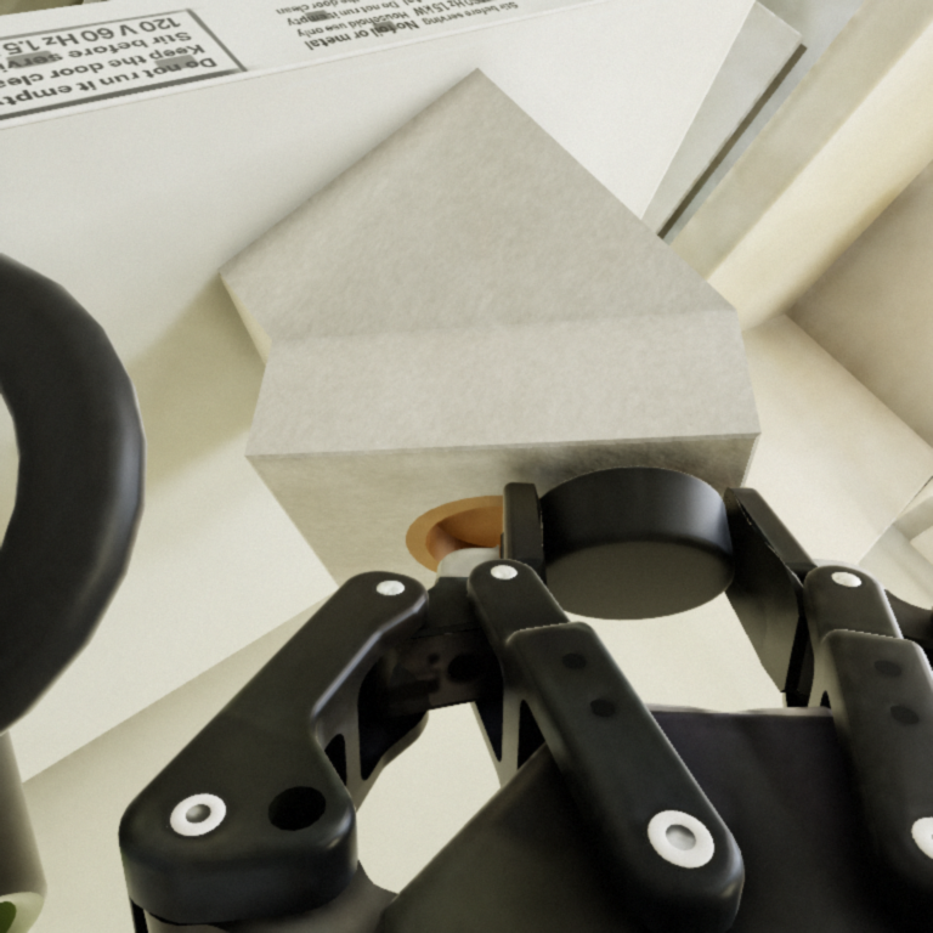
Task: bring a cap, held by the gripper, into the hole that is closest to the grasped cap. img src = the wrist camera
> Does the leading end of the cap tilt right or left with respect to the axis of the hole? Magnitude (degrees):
left, 1 deg

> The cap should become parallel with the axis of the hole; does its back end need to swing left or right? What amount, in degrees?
left, 1 deg

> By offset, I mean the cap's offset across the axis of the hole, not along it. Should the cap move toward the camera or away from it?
away

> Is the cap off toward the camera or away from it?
toward

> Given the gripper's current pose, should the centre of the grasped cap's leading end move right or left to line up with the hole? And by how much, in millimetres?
left, 28 mm

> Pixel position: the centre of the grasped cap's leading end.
[624, 515]

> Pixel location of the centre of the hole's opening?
[508, 546]

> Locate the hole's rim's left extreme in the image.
[426, 547]

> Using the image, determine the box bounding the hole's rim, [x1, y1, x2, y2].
[425, 506, 592, 580]

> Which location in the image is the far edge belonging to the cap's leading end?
[619, 557]

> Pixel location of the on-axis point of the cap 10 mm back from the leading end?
[628, 554]

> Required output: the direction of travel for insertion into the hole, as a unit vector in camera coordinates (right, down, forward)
[0.05, -0.84, 0.54]

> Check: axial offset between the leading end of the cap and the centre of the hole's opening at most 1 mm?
no

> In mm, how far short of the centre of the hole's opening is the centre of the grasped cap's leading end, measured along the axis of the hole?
5 mm

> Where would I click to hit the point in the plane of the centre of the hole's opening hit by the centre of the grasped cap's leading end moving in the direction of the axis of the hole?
[623, 495]

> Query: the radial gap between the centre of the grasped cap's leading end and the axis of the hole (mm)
38 mm
